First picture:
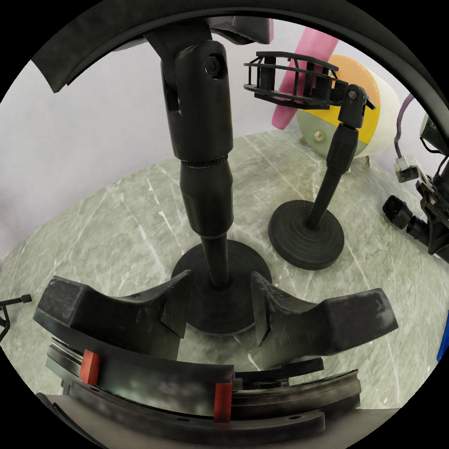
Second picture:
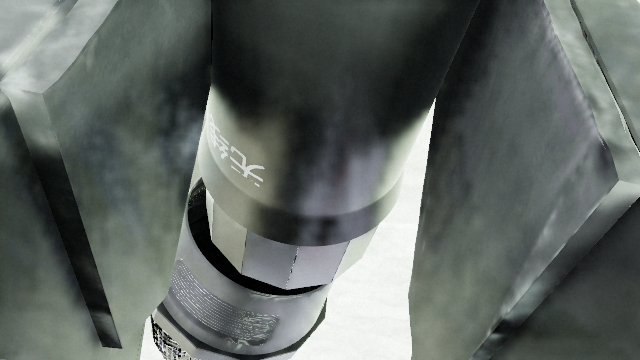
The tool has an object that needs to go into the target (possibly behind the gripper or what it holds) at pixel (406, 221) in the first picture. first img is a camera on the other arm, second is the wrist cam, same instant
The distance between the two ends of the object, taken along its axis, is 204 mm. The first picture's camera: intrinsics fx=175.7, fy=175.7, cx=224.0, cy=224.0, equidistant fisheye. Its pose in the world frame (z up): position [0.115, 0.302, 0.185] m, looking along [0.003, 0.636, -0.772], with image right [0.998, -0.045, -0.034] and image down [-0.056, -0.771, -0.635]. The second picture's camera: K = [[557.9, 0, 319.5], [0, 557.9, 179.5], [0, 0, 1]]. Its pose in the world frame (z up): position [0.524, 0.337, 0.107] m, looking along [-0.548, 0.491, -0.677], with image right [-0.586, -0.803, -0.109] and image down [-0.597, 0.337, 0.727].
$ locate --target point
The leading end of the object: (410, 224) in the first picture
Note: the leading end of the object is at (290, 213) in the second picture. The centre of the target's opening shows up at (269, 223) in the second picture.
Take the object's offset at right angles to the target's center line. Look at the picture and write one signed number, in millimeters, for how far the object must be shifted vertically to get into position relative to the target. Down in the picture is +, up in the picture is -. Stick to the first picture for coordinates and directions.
+2.5 mm
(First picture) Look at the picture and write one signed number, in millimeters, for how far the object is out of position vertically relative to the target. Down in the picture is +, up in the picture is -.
-2.5 mm
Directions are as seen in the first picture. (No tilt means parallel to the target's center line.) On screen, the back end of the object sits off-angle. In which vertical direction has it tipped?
Up
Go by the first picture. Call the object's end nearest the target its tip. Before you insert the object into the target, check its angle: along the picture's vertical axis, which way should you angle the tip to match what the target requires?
Up
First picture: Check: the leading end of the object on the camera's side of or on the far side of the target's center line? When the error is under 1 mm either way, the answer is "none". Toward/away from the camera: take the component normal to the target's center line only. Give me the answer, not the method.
camera's side
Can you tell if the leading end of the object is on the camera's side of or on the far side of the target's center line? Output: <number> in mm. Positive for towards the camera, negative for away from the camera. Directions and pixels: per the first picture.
3.6
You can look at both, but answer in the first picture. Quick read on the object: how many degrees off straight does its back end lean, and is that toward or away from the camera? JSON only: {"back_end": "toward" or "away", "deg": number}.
{"back_end": "away", "deg": 8}
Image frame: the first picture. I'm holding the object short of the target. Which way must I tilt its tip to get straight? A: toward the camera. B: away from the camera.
B
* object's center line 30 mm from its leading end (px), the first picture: (421, 231)
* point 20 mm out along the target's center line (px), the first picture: (413, 228)
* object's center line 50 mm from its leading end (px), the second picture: (329, 41)
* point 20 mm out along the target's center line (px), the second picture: (298, 170)
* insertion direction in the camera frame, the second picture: [-0.38, 0.63, 0.68]
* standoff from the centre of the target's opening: 9.9 mm
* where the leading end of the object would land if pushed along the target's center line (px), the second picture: (276, 237)
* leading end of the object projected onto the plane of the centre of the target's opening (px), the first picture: (407, 220)
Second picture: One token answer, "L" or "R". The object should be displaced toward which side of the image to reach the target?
L
